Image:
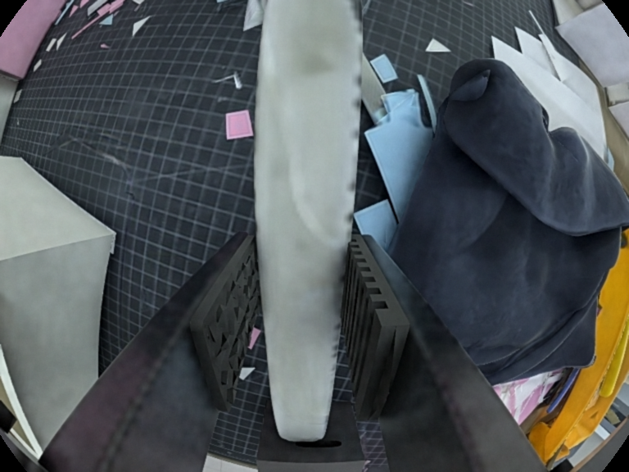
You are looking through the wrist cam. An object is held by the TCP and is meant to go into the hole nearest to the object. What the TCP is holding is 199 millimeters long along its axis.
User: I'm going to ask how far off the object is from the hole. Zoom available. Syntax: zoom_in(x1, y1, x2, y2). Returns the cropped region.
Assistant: zoom_in(210, 292, 390, 472)
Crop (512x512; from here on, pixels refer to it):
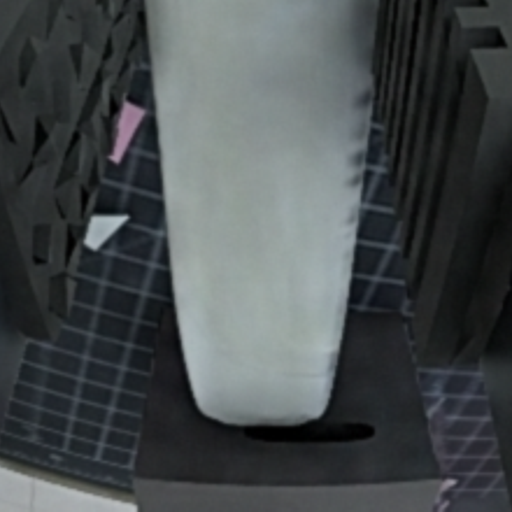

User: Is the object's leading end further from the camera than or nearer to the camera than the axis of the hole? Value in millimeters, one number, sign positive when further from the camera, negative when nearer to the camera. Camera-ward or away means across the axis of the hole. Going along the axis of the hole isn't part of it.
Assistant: -0.7

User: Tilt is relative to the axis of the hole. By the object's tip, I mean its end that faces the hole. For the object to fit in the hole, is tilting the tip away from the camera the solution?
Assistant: No

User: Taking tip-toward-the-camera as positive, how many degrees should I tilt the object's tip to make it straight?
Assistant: 15 degrees
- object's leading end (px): (262,422)
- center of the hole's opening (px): (309,432)
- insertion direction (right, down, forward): [-0.05, 0.99, 0.13]
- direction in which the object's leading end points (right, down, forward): [-0.04, 0.92, 0.38]
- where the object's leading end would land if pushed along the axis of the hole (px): (261,431)
